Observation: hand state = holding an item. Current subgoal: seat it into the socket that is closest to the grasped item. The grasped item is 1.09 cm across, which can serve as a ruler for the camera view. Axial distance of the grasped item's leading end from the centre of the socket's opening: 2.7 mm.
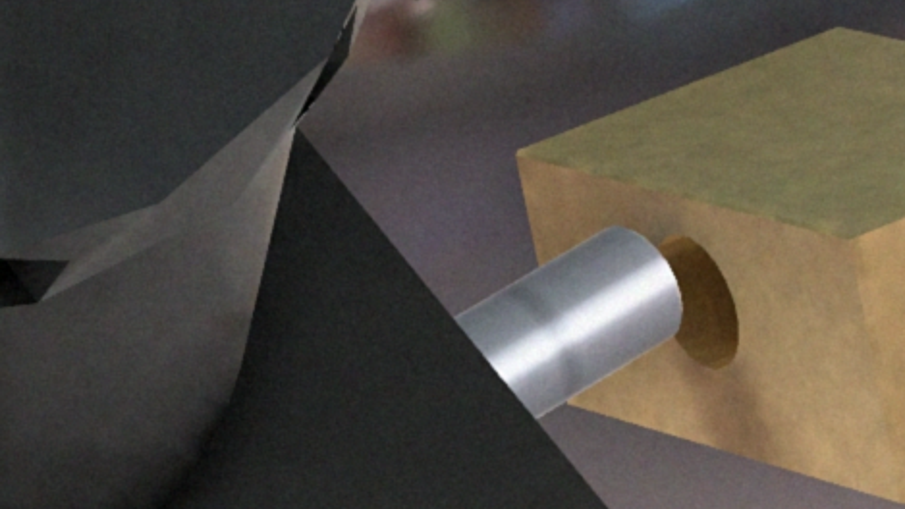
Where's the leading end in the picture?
(645, 279)
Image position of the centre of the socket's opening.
(696, 302)
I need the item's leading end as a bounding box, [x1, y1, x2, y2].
[603, 222, 686, 335]
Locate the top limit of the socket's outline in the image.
(669, 235)
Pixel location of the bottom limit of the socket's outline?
(723, 369)
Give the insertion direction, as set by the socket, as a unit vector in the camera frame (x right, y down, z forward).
[0.79, -0.34, 0.52]
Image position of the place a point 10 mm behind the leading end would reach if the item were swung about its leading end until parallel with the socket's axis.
(550, 317)
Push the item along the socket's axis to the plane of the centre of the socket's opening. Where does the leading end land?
(670, 269)
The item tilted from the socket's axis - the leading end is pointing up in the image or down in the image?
Up
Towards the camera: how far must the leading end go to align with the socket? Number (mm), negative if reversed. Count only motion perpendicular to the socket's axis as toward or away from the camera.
2
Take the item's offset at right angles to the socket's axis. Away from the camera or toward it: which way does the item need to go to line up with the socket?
toward
